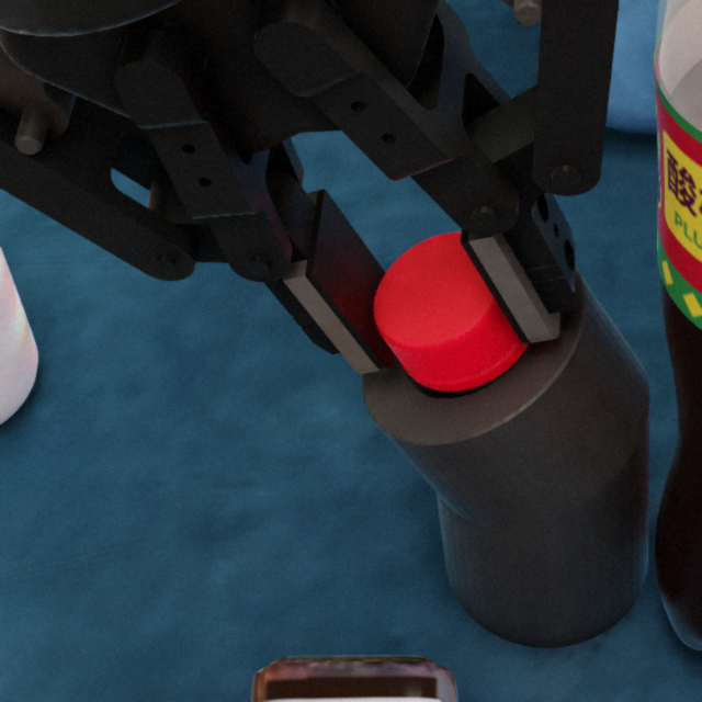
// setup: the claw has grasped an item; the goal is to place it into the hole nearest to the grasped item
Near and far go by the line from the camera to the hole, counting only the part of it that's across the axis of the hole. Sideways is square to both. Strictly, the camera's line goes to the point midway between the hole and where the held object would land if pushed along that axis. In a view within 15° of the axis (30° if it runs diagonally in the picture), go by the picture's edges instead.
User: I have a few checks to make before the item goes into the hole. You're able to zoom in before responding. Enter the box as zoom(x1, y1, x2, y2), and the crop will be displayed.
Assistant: zoom(370, 200, 600, 430)
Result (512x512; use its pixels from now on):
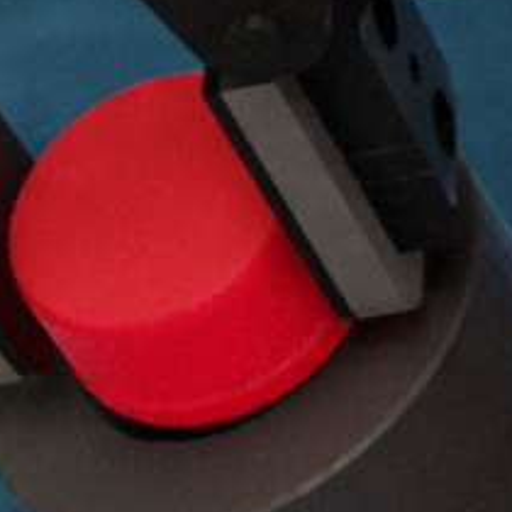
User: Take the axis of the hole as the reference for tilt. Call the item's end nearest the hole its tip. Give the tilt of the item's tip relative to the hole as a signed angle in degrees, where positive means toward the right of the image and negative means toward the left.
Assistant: -2.8°
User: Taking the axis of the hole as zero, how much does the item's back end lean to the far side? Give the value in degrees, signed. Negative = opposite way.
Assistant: -8.3
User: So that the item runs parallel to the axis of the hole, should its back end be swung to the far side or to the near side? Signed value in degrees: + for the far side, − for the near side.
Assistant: 8.3
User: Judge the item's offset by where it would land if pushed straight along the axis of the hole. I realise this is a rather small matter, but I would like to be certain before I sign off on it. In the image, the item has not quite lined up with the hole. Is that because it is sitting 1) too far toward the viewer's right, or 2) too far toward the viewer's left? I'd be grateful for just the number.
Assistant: 1
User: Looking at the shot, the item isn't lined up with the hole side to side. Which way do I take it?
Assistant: Left
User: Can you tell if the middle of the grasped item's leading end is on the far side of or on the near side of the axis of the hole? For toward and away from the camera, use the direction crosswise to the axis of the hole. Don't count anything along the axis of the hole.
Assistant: near side
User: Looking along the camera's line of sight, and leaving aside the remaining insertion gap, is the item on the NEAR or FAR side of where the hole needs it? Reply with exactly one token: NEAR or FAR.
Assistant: NEAR
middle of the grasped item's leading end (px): (218, 291)
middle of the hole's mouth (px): (222, 309)
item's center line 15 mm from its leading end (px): (158, 202)
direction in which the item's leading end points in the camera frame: [0.42, 0.54, 0.73]
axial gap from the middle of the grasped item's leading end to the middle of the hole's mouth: 3.2 mm
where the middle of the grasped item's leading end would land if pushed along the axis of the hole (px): (234, 312)
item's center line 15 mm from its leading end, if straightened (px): (143, 195)
